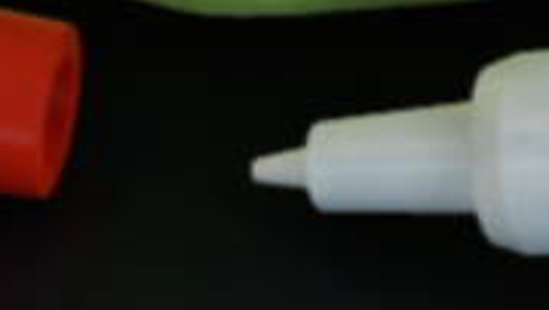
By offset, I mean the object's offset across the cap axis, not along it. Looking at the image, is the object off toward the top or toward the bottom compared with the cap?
It's off toward the bottom of the image.
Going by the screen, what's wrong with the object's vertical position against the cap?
It's low
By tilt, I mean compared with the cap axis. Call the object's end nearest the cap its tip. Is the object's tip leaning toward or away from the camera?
It's leaning away from the camera.
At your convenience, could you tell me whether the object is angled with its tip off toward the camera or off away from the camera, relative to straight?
Away
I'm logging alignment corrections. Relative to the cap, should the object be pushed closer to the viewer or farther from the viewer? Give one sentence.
It should be pushed closer to the viewer.
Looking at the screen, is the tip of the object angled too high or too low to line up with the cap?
Too low
